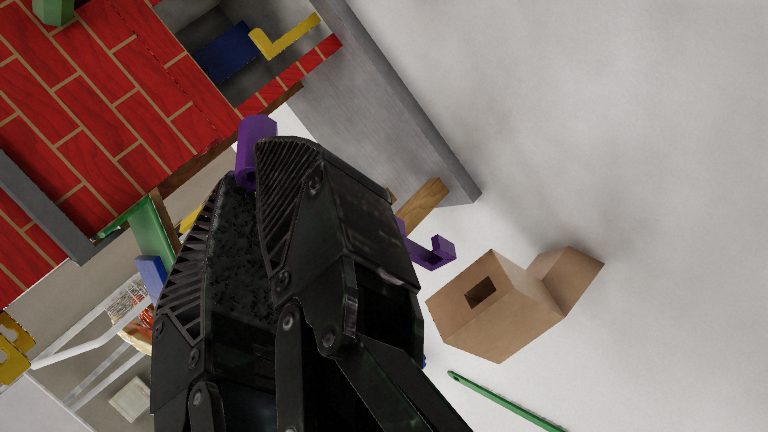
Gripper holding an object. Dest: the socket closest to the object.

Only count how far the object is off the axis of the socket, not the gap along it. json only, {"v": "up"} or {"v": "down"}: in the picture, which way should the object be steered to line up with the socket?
{"v": "down"}

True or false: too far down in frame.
False

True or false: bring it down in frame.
True

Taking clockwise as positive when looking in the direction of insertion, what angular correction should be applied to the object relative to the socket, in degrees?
-15°

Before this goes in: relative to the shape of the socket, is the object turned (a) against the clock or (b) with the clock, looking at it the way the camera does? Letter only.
b

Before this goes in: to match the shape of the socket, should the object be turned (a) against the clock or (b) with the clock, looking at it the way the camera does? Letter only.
a

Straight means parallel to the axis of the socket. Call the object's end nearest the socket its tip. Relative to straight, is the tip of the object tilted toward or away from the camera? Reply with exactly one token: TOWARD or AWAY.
TOWARD

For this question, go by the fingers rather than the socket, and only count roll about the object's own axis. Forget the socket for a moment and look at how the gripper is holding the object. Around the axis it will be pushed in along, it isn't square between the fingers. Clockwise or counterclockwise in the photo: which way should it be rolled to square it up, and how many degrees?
counterclockwise, 13 degrees

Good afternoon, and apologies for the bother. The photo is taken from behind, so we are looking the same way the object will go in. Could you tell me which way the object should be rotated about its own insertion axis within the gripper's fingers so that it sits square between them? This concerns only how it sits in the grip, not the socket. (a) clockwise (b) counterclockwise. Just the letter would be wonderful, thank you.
b
